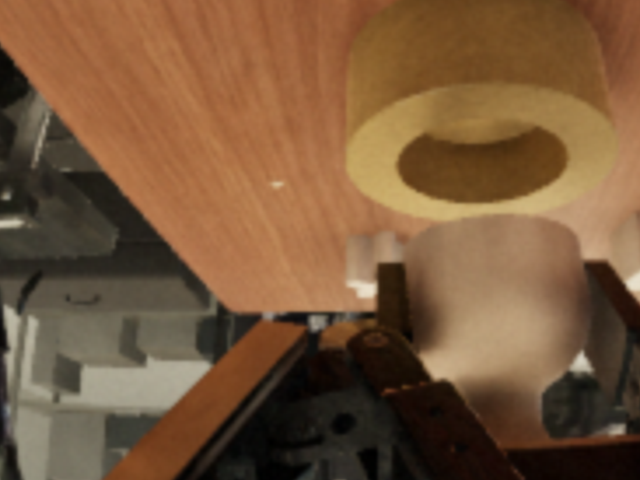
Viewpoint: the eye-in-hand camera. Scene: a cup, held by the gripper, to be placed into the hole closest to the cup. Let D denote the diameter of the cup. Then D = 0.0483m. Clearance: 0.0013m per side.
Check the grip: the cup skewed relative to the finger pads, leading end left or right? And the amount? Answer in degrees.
0°

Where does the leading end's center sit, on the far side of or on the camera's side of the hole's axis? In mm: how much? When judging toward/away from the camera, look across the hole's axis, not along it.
12 mm to the camera's side
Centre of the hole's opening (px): (482, 165)
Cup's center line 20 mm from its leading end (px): (496, 326)
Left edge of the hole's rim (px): (397, 172)
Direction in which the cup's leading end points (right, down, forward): [-0.01, -0.94, 0.34]
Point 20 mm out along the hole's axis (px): (487, 227)
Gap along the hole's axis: 32 mm
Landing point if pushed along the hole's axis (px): (483, 144)
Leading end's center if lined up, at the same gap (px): (489, 268)
